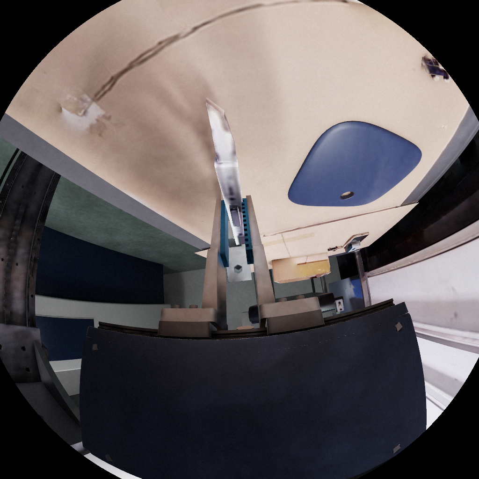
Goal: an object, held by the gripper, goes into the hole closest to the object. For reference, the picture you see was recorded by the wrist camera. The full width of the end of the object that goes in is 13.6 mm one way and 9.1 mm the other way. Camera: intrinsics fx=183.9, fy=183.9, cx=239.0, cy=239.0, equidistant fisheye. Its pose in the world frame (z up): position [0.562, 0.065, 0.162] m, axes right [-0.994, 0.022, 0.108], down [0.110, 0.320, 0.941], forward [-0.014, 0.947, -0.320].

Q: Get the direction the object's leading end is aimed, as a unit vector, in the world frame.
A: [-0.05, 1.00, 0.06]
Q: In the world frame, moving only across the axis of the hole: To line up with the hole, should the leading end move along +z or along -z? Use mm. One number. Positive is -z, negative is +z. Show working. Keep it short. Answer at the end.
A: Move right ≈ -7.8 mm, along [-0.99, 0.03, 0.10]
Move down in the image ≈ 1.3 mm, along [0.11, 0.29, 0.95]
z: -7.8 × 0.1 + 1.3 × 0.95 = 0.5 mm
Answer: -0.5
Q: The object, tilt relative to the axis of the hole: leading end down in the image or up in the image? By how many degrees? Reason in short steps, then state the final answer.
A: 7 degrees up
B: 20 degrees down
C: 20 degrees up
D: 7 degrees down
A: Leading end at [241, 241]
50 mm back along its center line: [238, 221]
If it were straight, that would be at [243, 240]
The difference has a component of 19.3 px up in the image
At about 1.13 px/mm, that's 19.3 / 1.13 = 17.1 mm
Its back end leans asin(17.1 / 50) = 20° that way, so its leading end points down in the image
Answer: B
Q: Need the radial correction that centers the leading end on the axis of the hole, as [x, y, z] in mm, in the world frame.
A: [7.9, 0.1, 0.4]
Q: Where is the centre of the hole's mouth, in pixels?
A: [235, 242]
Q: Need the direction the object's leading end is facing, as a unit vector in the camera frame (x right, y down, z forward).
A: [0.07, 0.37, 0.93]
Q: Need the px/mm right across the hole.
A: 0.8
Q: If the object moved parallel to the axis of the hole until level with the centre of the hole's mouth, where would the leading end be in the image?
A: [241, 241]
